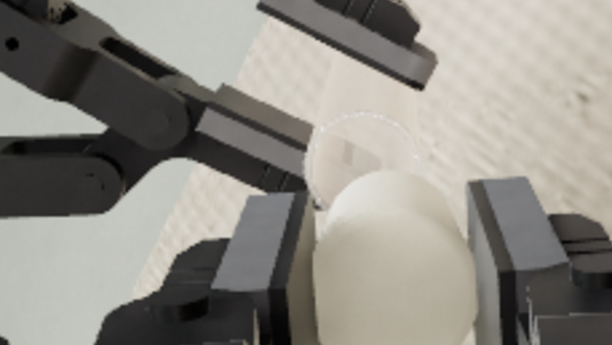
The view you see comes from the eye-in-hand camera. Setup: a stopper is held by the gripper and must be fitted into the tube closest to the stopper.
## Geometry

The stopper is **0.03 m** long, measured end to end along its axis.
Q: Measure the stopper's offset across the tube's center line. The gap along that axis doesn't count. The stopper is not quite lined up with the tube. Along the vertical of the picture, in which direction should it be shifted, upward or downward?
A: Downward
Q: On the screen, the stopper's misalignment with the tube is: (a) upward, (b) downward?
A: (a) upward
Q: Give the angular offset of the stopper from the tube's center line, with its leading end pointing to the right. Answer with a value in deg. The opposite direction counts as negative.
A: -1
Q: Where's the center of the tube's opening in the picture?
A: (363, 169)
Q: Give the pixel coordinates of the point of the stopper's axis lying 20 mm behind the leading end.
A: (391, 271)
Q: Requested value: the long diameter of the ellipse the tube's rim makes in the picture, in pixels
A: 103
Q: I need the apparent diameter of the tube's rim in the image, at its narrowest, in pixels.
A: 99
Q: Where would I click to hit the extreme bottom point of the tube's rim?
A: (365, 219)
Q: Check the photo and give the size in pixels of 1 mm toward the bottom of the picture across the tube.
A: 5.7
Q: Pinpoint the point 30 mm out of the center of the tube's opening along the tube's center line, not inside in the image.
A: (359, 212)
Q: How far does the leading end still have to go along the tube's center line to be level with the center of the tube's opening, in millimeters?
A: Hard to tell when looking along the axis: probably 46 to 71 mm. A side view would settle it.
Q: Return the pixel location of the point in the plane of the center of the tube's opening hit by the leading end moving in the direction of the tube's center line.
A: (391, 136)
